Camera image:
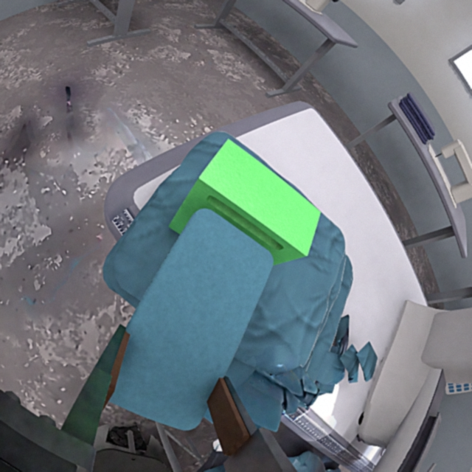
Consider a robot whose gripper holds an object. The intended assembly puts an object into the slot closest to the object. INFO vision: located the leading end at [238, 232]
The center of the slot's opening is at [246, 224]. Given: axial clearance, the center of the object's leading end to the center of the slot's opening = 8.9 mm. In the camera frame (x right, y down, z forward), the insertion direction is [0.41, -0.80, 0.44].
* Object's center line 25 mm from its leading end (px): [220, 267]
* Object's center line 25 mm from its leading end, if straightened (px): [220, 267]
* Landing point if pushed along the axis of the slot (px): [244, 221]

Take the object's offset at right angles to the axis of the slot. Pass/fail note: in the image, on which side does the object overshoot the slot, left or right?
Left

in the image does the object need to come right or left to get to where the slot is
right

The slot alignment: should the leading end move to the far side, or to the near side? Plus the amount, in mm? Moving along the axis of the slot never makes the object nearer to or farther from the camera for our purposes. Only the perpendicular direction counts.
2 mm to the far side

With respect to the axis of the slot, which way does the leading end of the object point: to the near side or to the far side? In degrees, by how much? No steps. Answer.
0°
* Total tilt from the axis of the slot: 0°
